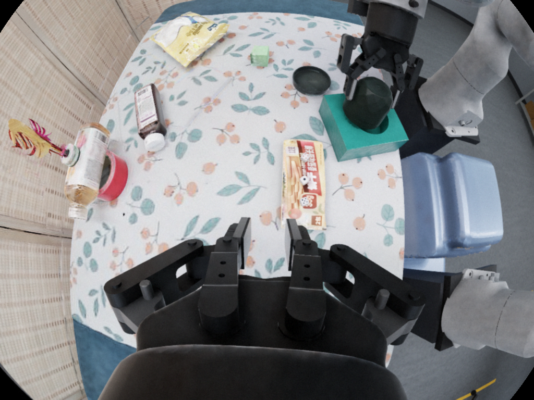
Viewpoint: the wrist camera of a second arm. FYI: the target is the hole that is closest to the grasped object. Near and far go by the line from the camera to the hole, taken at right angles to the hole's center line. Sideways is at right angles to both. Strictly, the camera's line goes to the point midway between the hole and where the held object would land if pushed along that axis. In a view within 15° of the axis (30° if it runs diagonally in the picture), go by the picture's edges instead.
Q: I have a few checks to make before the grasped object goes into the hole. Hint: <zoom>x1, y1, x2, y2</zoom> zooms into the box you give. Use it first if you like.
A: <zoom>320, 70, 420, 170</zoom>
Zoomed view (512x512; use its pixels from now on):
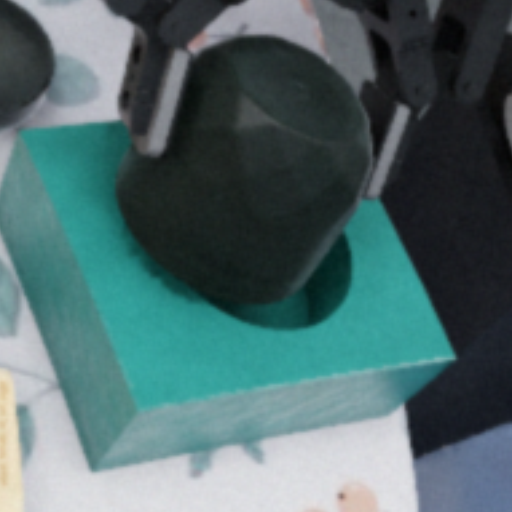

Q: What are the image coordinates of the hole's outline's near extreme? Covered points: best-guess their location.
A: (207,302)

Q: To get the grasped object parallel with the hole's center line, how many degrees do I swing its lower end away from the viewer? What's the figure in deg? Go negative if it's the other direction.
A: 6

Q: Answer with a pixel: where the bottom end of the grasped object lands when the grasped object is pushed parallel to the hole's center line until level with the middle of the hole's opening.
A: (212,223)

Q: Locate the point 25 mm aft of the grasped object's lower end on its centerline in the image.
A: (245,171)

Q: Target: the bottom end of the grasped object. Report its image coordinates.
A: (216,216)

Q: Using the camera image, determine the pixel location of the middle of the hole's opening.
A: (253,232)

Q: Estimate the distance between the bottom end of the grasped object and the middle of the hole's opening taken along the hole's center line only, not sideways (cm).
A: 0.49

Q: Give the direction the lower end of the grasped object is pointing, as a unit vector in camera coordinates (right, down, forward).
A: [-0.05, 0.29, 0.96]

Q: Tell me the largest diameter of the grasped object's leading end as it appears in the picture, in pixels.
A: 220

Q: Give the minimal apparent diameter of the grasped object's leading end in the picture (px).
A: 138
